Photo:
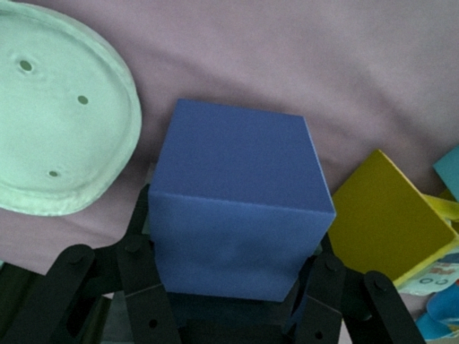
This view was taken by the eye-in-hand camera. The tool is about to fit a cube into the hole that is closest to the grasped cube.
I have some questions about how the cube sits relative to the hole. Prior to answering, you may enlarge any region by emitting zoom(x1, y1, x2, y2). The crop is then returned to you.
zoom(90, 64, 370, 344)
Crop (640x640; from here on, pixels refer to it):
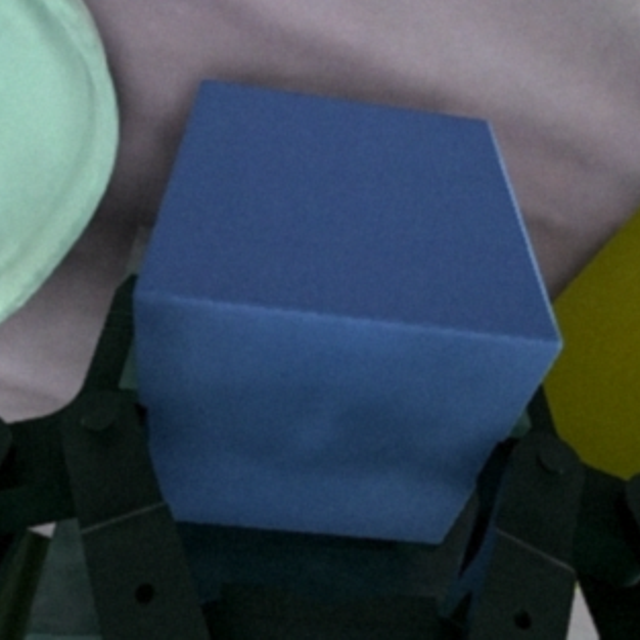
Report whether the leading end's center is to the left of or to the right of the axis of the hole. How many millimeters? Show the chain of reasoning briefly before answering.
Leading end at (301, 404), hole at (296, 413)
Gap along the axis ≈ 5.1 mm
Pushed straight in, it lands at (298, 415)
Its miss has a component of 2.9 px right
Scale that way ≈ 3.76 px/mm
Offset = 2.9 / 3.76 = 0.8 mm
=> 0.8 mm right
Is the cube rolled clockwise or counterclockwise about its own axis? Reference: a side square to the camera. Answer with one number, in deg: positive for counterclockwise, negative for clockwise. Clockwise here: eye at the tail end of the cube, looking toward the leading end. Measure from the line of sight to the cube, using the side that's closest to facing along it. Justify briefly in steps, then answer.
Across its leading end, its midline runs from (171, 391) to (426, 417)
Square to the camera, that would run from (176, 375) to (426, 434)
So it's rolled about 9° counterclockwise
=> 9
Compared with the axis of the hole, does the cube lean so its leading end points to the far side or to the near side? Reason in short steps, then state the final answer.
Leading end at (301, 404)
50 mm back along its center line: (332, 267)
If it were straight, that would be at (328, 277)
The difference has a component of 10.5 px to the far side
At about 3.49 px/mm, that's 10.5 / 3.49 = 3.0 mm
Its tail end leans asin(3.0 / 50) = 3° that way, so its leading end points to the near side
=> Near side
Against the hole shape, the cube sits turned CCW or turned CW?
CW
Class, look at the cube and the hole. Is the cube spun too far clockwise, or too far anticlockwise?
clockwise
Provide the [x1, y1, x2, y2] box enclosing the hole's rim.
[142, 303, 437, 552]
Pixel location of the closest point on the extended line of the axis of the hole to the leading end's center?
(298, 402)
